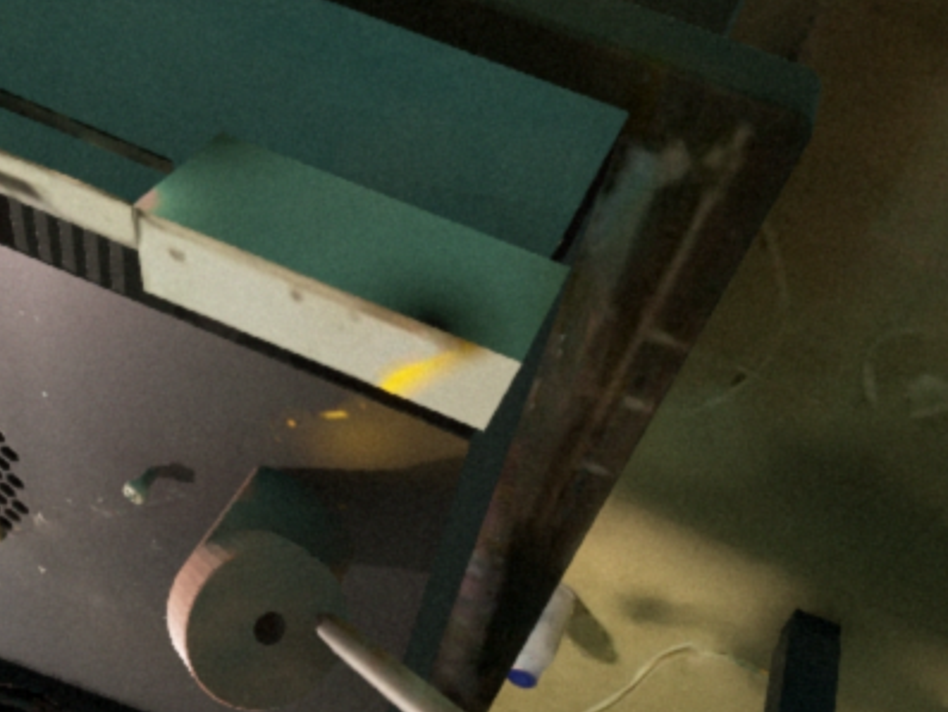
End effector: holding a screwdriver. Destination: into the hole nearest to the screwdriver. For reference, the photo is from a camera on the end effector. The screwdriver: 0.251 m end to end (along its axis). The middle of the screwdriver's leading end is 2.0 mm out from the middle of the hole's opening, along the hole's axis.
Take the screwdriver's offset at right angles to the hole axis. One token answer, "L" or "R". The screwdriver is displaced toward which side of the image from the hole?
R
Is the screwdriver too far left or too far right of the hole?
right
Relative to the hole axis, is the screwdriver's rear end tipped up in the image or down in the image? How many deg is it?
1.2° down
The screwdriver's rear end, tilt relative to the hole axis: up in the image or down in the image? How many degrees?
1.2° down
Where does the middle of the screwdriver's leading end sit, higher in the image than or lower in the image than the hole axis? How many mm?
1.6 mm higher
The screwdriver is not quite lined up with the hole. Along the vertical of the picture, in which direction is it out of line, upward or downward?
Upward
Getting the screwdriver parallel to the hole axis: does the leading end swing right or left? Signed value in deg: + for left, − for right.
-0.2
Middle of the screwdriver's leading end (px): x=318, y=616
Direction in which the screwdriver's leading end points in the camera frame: [-0.44, -0.05, 0.89]
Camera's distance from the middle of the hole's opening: 18.5 cm
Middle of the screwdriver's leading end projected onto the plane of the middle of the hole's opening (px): x=314, y=614
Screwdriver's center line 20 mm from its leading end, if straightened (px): x=355, y=645
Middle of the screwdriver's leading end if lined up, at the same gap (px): x=272, y=631
